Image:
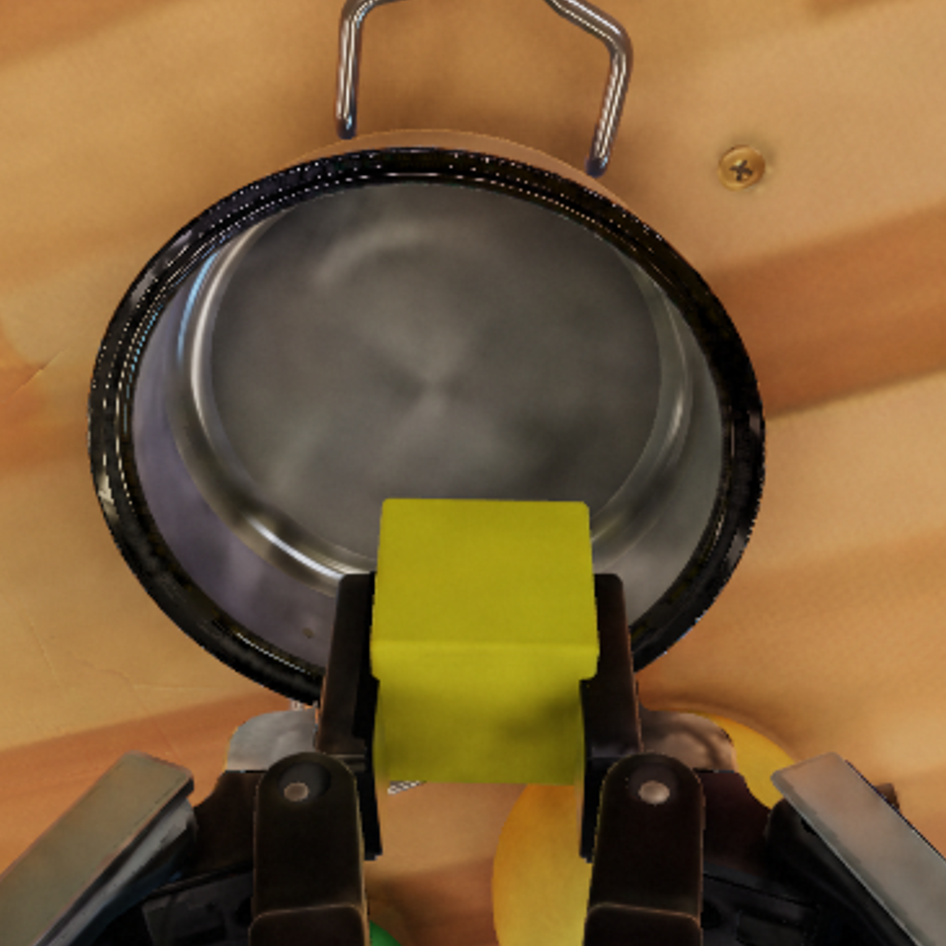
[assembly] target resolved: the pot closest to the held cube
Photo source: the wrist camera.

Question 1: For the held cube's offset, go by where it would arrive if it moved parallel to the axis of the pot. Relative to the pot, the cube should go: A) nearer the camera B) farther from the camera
A
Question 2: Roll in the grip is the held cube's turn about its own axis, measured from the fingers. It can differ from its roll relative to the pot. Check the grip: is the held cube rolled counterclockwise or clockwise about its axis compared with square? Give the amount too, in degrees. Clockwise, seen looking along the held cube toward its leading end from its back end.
2° clockwise
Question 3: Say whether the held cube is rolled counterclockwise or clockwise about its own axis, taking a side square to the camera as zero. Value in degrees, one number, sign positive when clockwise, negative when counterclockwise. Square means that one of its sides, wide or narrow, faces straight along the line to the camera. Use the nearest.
1
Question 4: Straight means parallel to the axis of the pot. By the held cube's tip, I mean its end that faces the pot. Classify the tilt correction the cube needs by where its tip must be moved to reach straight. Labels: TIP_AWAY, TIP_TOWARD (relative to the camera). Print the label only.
TIP_AWAY
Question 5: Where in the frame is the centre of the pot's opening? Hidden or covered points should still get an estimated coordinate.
[424, 484]
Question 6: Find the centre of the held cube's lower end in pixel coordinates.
[482, 570]
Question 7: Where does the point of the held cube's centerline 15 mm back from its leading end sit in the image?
[482, 643]
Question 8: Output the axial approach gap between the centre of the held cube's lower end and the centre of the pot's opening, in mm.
7.1
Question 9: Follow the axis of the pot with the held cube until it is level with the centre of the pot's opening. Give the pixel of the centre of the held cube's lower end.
[483, 542]
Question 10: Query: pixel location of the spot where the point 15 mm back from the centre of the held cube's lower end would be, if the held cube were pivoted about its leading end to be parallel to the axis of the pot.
[480, 633]
